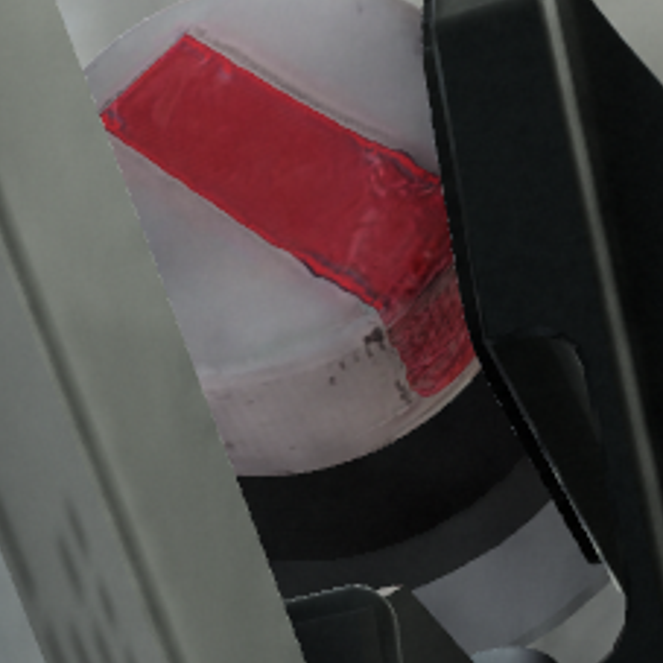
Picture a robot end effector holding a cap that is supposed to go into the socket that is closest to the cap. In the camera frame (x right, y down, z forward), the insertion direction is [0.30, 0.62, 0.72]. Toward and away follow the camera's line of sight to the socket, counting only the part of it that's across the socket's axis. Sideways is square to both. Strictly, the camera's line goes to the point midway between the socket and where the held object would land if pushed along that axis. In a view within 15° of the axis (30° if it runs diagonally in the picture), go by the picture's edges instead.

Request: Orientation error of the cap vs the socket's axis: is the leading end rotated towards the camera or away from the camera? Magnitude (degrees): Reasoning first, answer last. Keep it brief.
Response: If it were straight, the cap would be seen about 36° from end-on
It's seen about 37° from end-on
Its rear end leans 37 - 36 = 1° away from the camera, so its leading end points towards the camera
So: towards, 1°

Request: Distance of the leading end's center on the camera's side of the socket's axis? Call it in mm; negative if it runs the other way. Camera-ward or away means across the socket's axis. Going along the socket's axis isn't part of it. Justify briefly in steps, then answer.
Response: Leading end at (293, 259), socket at (326, 326)
Gap along the axis ≈ 7.7 mm
Pushed straight in, it lands at (318, 308)
Its miss has a component of 20.1 px away from the camera
Scale that way ≈ 9.86 px/mm
Offset = 20.1 / 9.86 = 2.0 mm
So: -2.0
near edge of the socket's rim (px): (432, 530)
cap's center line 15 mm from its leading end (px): (239, 153)
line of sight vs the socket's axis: 34°
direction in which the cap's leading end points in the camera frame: [0.31, 0.63, 0.71]
